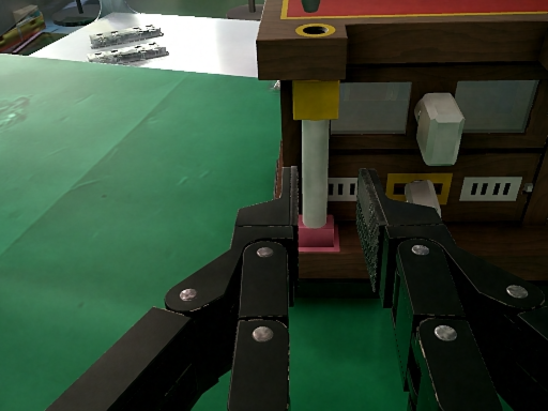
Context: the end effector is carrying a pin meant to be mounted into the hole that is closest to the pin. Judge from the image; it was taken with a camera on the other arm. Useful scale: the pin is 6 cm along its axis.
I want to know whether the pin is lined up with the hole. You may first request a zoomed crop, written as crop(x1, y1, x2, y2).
crop(240, 0, 350, 110)
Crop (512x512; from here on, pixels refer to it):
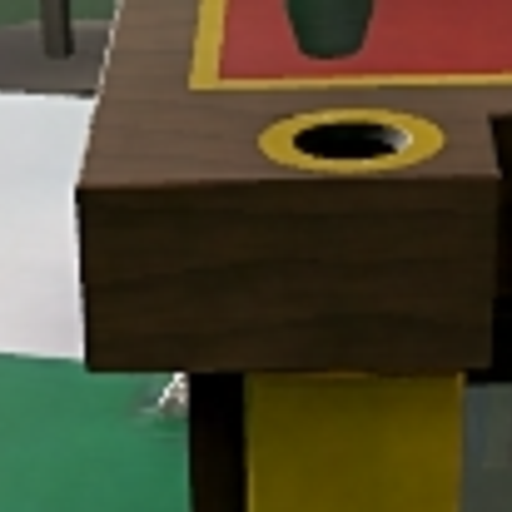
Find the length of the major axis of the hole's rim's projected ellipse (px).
103
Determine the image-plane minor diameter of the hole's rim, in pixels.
34
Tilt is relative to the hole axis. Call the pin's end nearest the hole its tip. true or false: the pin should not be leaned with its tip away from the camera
false
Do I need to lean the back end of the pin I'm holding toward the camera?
Yes.
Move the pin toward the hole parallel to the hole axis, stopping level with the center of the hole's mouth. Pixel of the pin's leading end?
(330, 168)
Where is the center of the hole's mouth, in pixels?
(351, 139)
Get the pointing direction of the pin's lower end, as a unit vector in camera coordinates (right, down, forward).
[0.05, 0.86, 0.51]
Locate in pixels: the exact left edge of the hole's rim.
(299, 140)
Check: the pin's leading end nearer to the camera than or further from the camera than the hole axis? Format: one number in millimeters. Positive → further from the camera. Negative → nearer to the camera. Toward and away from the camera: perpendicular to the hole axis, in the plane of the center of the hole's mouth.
-5.8
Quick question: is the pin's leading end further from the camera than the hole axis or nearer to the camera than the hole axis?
Nearer
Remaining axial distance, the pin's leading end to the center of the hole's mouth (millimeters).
7.6 mm
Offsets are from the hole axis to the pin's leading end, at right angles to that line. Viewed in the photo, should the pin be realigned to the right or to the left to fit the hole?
Right
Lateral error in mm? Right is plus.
-1.4 mm
